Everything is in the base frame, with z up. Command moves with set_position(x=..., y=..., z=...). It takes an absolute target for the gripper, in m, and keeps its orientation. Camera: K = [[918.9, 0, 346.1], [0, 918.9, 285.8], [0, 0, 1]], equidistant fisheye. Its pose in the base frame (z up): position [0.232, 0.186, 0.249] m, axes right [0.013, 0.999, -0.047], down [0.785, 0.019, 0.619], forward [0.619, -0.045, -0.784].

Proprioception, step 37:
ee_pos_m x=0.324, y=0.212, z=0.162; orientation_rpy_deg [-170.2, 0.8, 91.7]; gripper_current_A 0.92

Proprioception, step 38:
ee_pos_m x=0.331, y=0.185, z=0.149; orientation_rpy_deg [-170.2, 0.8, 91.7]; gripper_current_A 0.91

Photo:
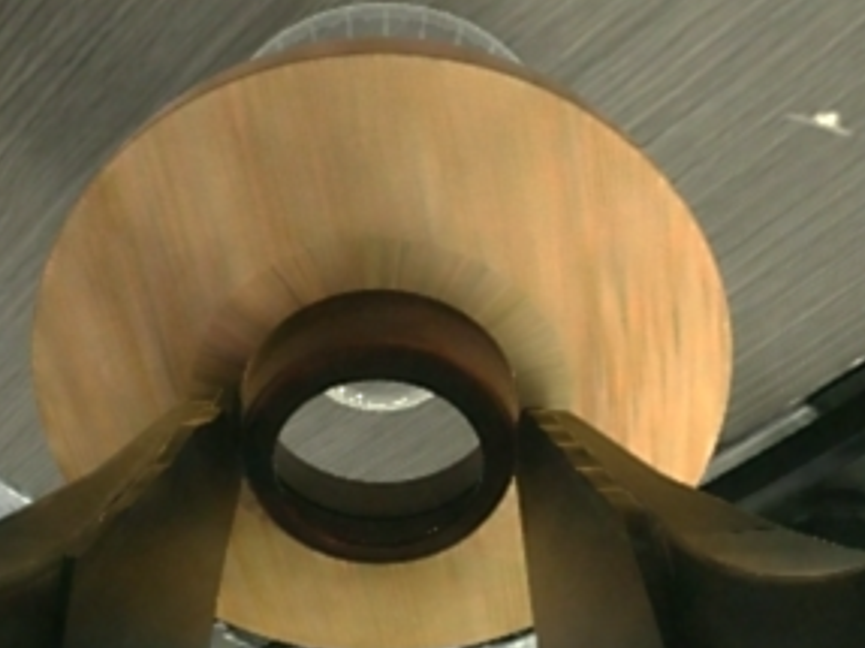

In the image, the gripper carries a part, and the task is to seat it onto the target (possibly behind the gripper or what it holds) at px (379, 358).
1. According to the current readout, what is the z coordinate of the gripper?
0.149
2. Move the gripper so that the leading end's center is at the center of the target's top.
set_position(x=0.350, y=0.185, z=0.124)
